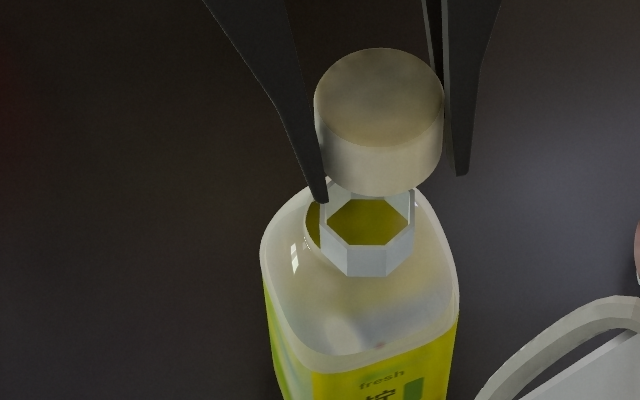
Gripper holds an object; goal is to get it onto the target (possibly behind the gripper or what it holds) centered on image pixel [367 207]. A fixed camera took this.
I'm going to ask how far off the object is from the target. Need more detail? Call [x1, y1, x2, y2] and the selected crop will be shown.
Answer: [240, 40, 520, 320]
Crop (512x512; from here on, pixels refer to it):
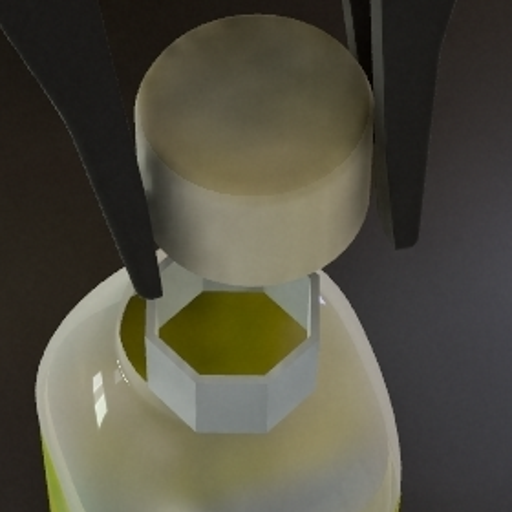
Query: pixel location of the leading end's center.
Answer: (254, 191)
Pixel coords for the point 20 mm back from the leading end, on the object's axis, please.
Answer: (253, 105)
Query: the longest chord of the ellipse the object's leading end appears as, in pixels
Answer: 230 px
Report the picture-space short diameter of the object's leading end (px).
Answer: 185 px
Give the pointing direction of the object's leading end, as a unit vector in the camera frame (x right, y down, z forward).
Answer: [0.04, 0.57, 0.82]
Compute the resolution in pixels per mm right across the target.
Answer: 6.5
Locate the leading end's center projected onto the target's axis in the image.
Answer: (232, 226)
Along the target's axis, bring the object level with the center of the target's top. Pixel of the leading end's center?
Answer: (253, 271)
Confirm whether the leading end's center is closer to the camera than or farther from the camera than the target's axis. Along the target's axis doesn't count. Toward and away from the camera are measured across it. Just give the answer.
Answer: farther
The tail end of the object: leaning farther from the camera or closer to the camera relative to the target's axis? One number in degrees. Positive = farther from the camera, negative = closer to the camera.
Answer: 6
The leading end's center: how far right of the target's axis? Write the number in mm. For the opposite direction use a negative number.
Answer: 3.2
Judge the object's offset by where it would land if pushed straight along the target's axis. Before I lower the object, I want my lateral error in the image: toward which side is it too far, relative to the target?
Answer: The right.
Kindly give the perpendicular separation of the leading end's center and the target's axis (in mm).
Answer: 6.8 mm
